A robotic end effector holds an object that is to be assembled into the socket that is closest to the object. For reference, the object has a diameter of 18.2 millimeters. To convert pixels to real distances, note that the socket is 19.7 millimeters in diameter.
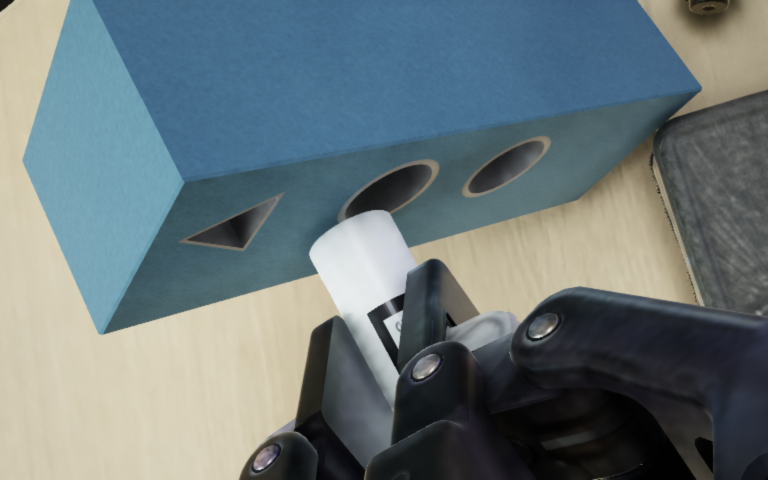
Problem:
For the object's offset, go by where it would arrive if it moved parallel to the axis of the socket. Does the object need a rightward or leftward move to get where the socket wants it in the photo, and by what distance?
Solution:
Rightward, 10.8 mm

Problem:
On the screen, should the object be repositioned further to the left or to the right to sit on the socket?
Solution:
It should be repositioned further to the right.

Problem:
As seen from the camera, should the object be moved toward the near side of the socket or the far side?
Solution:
near

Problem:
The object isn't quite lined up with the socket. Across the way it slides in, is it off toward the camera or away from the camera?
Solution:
away

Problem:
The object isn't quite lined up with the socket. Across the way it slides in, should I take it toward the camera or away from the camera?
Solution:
toward
